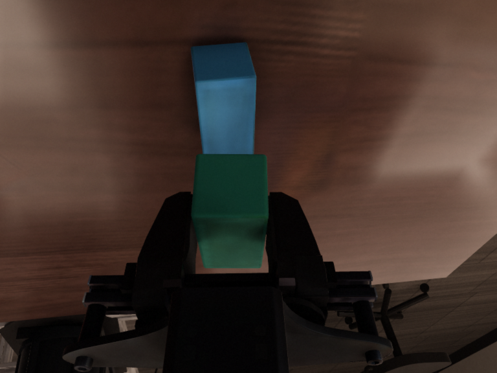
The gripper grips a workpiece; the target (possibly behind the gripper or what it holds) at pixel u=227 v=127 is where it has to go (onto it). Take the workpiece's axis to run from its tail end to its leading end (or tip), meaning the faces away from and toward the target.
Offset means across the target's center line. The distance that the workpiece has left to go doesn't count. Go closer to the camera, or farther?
Closer.
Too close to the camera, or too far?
Too far.
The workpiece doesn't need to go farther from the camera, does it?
No, it doesn't.
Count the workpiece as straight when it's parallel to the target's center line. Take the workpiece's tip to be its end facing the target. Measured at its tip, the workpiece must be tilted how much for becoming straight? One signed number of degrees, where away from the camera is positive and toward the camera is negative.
+7.1°
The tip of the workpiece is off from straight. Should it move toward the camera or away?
away
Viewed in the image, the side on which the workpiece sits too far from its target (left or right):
Left
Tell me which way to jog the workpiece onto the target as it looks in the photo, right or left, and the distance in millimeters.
Right, 3.3 millimeters
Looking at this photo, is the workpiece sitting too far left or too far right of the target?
It's sitting too far left.
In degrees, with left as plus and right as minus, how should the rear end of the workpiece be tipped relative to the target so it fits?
-9.6°
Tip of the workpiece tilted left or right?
Right
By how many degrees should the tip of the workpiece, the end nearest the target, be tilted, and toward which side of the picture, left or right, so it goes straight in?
9.6° to the left
